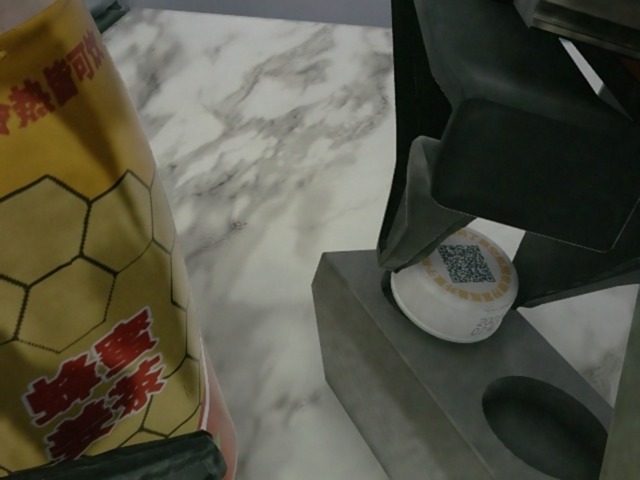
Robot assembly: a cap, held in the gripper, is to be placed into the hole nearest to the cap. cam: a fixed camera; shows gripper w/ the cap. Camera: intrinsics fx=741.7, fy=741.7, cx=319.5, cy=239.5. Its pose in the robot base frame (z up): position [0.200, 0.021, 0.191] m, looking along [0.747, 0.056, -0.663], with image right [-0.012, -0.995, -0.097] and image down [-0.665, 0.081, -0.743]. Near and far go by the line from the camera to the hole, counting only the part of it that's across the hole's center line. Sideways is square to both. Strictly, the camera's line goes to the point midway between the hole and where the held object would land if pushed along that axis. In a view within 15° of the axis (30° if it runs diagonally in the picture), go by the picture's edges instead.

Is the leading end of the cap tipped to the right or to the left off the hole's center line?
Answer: left
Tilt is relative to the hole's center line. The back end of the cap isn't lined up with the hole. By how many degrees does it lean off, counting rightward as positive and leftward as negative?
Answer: +4.6°
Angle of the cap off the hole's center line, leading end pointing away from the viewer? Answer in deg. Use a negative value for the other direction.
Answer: +12.7
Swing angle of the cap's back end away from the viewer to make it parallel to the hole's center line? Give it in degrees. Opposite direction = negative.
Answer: +12.7
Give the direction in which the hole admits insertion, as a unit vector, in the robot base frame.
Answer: [-0.16, 0.37, -0.91]
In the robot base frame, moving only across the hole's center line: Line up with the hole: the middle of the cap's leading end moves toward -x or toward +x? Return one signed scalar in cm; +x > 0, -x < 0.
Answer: +0.41
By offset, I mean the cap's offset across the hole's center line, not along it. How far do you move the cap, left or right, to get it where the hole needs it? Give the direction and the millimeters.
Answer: 1.9 mm left
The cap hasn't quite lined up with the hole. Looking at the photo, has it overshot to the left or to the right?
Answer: It has overshot to the right.
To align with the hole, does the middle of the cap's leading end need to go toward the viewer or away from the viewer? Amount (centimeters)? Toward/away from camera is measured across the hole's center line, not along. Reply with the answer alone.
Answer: 0.37 cm away
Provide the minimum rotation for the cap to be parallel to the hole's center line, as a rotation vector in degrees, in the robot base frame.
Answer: [1, 13, 5]
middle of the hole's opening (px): (436, 298)
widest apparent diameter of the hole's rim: 119 px
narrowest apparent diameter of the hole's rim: 61 px
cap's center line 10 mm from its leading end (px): (461, 270)
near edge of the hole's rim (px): (422, 327)
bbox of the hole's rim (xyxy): [380, 263, 491, 337]
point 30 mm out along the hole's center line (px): (480, 204)
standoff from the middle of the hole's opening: 0.45 cm
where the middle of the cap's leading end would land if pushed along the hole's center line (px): (439, 307)
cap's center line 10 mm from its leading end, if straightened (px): (460, 264)
